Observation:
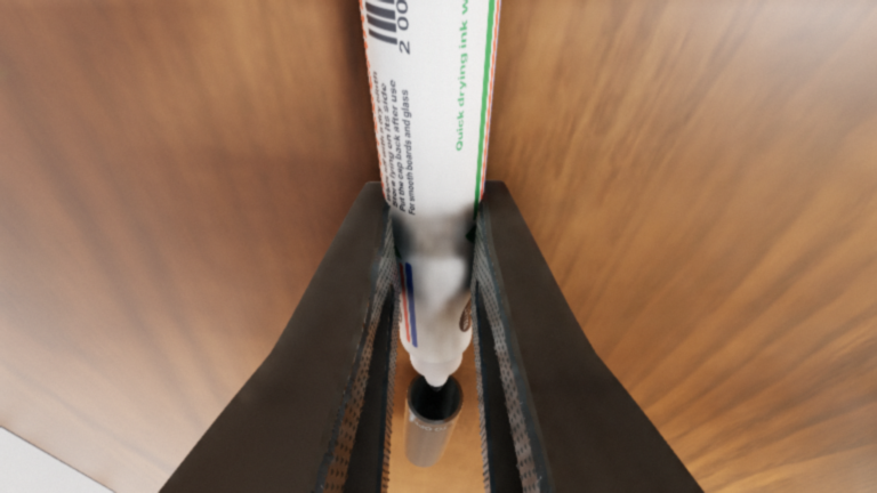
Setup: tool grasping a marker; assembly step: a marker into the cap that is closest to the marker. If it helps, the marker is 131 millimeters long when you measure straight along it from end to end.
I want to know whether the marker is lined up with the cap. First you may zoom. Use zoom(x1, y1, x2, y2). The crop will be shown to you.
zoom(370, 310, 510, 450)
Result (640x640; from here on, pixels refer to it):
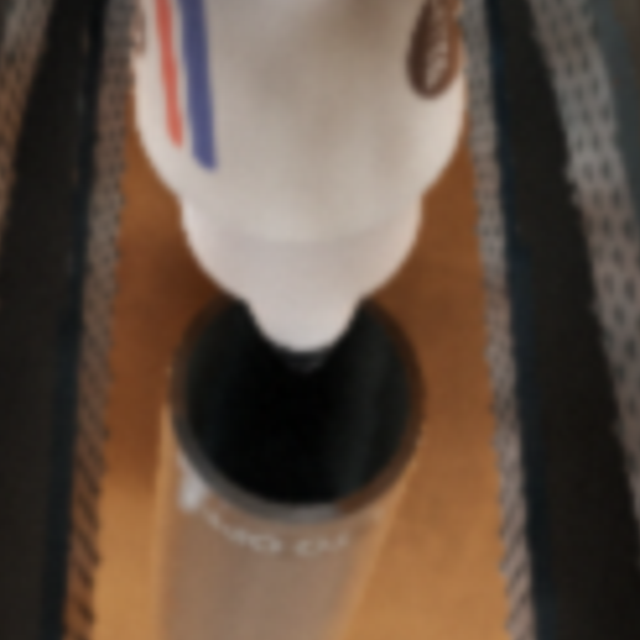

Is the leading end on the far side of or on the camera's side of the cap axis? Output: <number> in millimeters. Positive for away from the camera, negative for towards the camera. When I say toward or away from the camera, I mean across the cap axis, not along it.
1.6

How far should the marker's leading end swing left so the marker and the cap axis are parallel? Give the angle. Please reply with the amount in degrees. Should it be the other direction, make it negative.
6

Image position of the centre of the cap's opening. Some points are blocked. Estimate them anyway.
[297, 391]

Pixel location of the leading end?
[304, 355]

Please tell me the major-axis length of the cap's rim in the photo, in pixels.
229 px

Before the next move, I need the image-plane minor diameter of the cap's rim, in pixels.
217 px

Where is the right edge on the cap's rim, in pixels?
[408, 420]

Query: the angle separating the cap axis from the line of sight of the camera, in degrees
25°

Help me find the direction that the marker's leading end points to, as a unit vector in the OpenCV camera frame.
[0.00, 0.69, 0.72]

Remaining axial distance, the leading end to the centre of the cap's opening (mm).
1.5 mm

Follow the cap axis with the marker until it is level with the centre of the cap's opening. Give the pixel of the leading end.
[301, 366]

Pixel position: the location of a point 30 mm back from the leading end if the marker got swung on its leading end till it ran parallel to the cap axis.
[367, 75]

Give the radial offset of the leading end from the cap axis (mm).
1.6 mm
